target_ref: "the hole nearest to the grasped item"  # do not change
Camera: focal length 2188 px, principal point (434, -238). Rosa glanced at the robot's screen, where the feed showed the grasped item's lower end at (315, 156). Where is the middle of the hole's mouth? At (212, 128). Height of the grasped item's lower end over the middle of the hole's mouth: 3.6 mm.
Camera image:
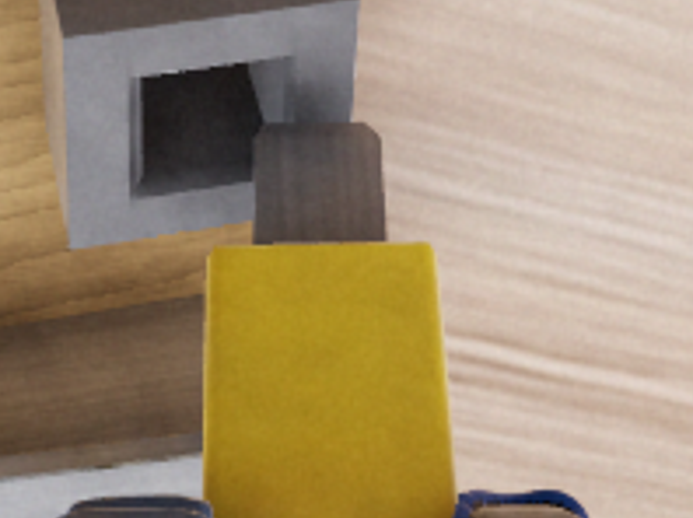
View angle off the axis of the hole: 46°
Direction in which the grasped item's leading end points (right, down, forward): [-0.07, -0.59, 0.80]
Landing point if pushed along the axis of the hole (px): (306, 130)

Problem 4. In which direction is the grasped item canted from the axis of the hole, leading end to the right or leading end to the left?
Right

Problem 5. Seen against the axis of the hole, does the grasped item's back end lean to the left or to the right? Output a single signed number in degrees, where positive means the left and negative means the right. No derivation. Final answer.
12

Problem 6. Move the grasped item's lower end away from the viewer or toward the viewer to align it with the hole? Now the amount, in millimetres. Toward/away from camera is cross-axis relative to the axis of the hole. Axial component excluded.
Toward, 4.3 mm

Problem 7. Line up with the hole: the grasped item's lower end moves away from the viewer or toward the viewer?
Toward

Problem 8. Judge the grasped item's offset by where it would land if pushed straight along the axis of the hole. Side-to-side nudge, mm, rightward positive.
-8.6 mm

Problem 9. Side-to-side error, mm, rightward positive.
8.6 mm
